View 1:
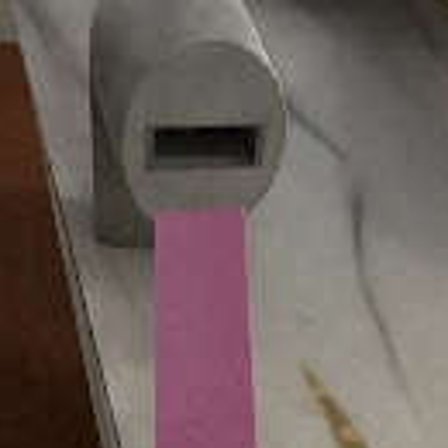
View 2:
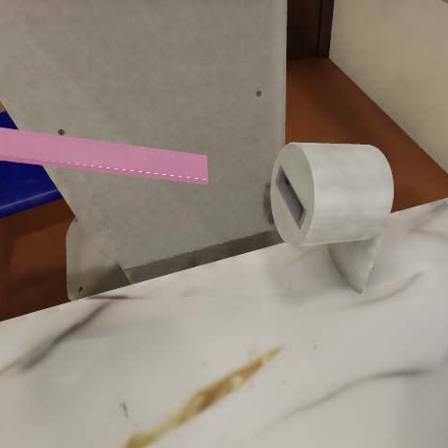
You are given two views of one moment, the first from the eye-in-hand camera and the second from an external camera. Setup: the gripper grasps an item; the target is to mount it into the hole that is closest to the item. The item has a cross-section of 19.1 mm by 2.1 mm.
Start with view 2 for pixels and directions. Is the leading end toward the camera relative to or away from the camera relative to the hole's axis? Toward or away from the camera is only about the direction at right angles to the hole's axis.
away
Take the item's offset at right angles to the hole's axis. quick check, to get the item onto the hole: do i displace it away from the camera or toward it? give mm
toward the camera, 4.2 mm
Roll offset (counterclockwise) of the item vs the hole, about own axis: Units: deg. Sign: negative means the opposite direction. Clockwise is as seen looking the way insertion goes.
+8
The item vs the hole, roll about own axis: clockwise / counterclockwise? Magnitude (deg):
counterclockwise, 8°
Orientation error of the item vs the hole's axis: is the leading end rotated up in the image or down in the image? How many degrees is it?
down, 8°
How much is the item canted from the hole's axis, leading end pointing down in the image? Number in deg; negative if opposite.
+8
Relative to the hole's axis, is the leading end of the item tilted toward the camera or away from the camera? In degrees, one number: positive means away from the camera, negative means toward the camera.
-11
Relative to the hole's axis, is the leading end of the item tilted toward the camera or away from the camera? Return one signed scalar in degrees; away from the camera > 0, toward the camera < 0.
-11
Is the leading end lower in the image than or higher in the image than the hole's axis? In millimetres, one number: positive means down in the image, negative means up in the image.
-10.7
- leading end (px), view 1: [199, 212]
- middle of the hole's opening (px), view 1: [205, 147]
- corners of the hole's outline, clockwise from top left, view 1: [153, 129], [258, 126], [253, 164], [153, 168]
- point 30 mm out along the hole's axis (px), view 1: [238, 233]
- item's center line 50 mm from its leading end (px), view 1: [204, 387]
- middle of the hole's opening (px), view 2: [289, 196]
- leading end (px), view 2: [207, 169]
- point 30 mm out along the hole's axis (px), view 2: [217, 198]
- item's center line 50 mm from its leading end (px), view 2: [56, 150]
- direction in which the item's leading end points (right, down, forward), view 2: [0.97, 0.06, 0.24]
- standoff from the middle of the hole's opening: 31.7 mm
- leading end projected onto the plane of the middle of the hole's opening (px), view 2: [285, 169]
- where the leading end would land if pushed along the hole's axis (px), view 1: [165, 119]
